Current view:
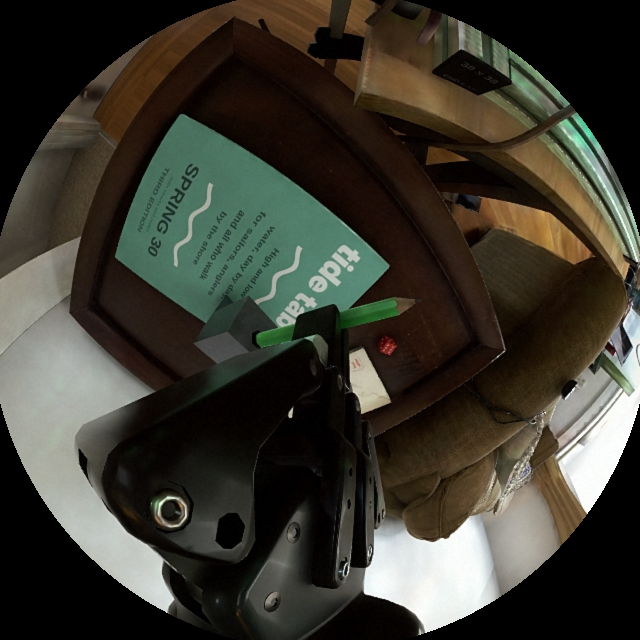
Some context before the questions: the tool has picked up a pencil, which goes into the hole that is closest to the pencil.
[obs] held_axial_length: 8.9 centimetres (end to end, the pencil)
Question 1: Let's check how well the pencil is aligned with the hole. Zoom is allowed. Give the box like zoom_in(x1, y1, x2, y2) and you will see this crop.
zoom_in(180, 290, 290, 400)
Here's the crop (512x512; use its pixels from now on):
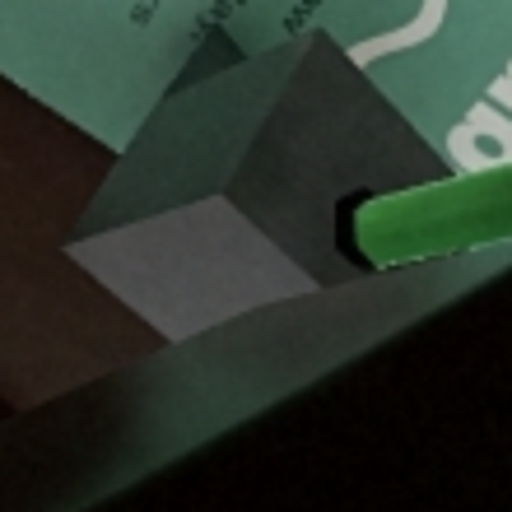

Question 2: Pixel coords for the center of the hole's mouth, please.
(364, 229)

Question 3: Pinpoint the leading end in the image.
(374, 233)

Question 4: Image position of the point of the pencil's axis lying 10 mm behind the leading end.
(439, 217)

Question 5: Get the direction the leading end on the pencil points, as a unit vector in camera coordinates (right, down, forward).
[-0.90, 0.23, 0.36]

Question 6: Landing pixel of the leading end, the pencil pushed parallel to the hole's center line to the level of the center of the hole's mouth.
(309, 249)

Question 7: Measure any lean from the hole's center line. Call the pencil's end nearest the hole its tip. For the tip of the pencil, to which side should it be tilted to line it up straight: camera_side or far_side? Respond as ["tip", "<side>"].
["tip", "far_side"]

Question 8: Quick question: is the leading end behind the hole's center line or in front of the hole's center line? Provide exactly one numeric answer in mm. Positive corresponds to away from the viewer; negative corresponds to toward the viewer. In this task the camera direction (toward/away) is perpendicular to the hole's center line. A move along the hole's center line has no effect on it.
-10.9

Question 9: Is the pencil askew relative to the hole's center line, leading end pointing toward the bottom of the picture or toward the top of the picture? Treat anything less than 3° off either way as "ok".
ok
